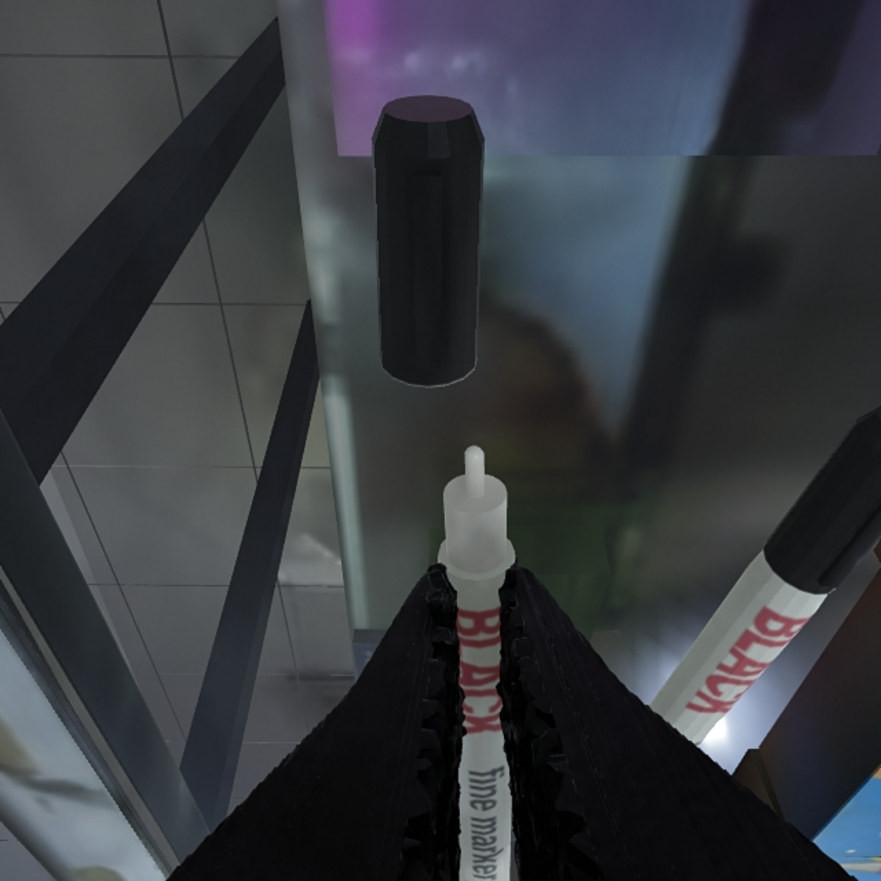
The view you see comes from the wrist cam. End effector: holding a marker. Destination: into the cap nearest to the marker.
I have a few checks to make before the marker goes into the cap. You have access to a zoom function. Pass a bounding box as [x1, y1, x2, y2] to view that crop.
[320, 290, 690, 660]
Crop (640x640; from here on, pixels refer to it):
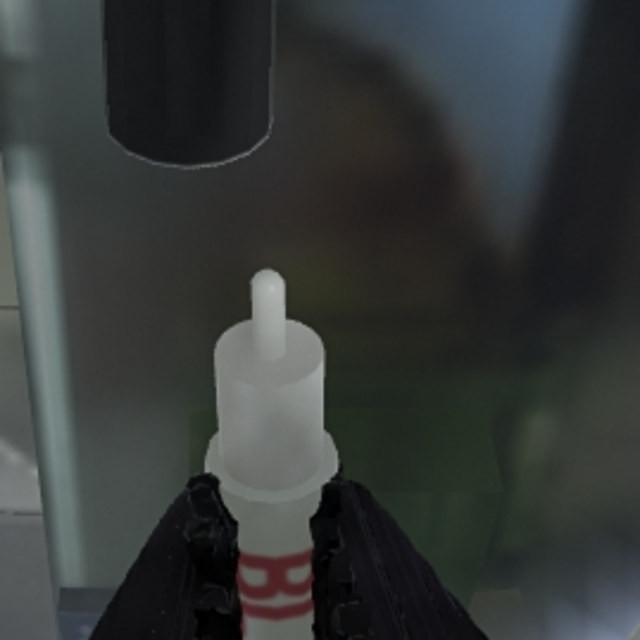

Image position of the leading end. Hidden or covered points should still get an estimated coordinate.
[267, 272]

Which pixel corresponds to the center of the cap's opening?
[189, 122]

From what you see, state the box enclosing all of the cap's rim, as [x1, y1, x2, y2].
[118, 84, 259, 163]

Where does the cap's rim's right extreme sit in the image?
[259, 123]

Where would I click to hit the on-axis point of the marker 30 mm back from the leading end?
[274, 582]

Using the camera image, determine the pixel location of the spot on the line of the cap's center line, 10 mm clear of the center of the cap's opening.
[189, 246]

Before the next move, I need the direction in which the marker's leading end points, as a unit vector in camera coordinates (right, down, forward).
[-0.05, -0.82, -0.57]

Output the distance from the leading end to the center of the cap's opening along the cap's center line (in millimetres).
9.3 mm

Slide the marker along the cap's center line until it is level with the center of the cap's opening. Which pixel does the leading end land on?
[273, 155]

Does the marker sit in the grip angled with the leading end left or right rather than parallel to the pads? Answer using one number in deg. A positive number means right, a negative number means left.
0

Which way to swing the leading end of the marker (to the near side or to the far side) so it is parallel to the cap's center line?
near side

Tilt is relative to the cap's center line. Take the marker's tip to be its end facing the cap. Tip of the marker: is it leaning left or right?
Left.

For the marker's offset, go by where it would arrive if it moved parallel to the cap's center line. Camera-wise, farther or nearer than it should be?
Nearer

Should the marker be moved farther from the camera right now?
Yes
